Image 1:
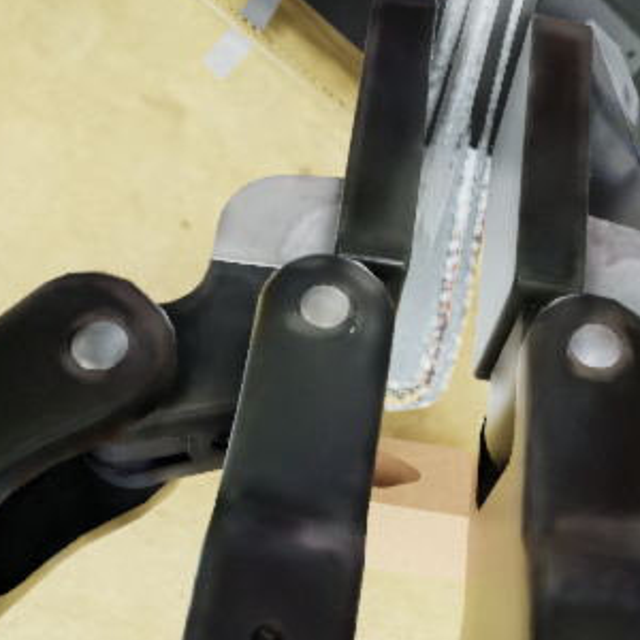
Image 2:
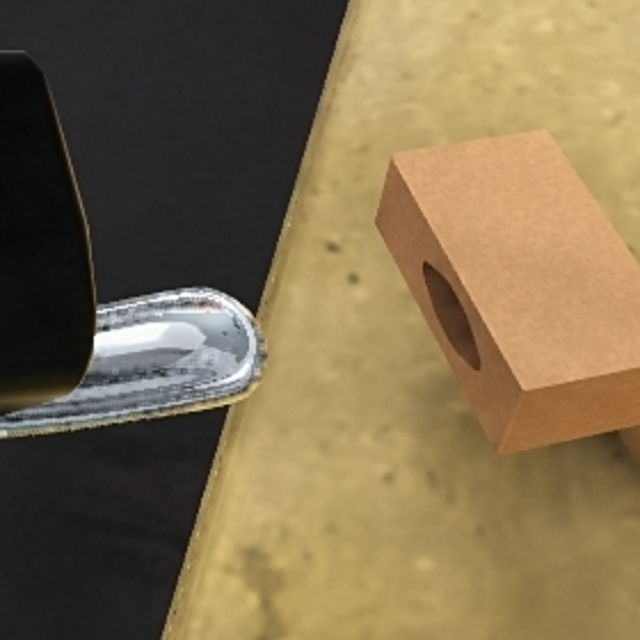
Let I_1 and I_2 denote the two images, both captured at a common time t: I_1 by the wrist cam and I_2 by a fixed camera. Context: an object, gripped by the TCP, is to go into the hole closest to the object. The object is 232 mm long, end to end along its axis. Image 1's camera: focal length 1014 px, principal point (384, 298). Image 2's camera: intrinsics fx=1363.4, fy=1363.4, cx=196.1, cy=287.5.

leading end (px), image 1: (378, 405)
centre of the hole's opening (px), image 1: (367, 467)
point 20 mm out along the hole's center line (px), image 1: (383, 412)
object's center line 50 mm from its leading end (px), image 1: (434, 203)
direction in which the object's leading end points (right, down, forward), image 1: [-0.15, 0.63, 0.76]
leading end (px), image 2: (263, 334)
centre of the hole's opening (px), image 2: (450, 314)
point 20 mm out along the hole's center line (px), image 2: (328, 338)
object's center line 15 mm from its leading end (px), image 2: (162, 352)
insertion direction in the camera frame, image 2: [0.95, -0.17, 0.24]
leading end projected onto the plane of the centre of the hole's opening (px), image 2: (465, 295)
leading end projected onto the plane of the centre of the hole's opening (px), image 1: (354, 494)
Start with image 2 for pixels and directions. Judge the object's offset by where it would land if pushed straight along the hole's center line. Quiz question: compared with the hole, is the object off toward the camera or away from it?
Toward it
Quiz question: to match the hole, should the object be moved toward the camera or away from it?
Away from it
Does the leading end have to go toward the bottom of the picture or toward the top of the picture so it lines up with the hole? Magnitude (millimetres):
down, 2 mm
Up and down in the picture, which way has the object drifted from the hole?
Up
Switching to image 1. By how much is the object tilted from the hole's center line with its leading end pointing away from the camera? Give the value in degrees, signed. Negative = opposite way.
0.3
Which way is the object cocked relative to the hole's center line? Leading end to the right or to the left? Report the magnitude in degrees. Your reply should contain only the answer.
0.0 deg
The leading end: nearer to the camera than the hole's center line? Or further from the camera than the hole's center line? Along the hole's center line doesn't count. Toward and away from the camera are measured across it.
nearer
